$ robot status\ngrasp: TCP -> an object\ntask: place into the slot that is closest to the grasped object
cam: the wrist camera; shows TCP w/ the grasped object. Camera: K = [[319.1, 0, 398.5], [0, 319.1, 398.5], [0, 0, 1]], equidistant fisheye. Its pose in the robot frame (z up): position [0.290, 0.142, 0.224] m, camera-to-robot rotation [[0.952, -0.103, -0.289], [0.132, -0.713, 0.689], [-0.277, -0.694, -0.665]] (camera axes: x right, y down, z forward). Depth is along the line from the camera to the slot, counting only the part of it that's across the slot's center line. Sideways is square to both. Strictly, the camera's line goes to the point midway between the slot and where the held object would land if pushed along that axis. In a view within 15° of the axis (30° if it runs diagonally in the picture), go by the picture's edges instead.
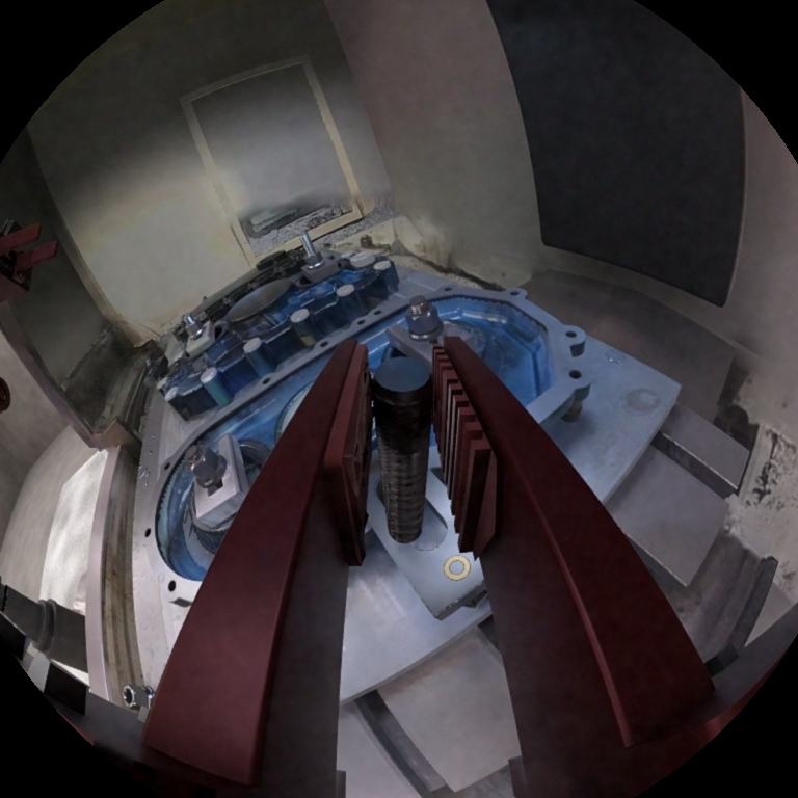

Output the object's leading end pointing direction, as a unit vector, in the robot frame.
[-0.25, -0.04, -0.97]
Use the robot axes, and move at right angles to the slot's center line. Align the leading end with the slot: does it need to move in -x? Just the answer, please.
yes
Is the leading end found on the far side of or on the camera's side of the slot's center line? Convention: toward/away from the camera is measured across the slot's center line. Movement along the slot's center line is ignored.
camera's side
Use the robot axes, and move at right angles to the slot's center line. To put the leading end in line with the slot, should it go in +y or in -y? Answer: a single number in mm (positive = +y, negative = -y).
13
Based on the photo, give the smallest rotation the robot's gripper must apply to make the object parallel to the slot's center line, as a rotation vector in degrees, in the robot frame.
[2, -15, 0]
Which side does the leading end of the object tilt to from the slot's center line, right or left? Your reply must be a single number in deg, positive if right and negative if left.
-13
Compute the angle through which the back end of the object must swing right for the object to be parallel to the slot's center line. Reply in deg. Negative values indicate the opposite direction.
-13
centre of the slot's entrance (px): (409, 508)
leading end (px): (405, 528)
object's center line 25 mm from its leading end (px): (404, 501)
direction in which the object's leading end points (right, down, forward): [0.02, 0.73, 0.69]
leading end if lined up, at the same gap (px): (405, 501)
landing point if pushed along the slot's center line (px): (409, 534)
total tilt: 15°
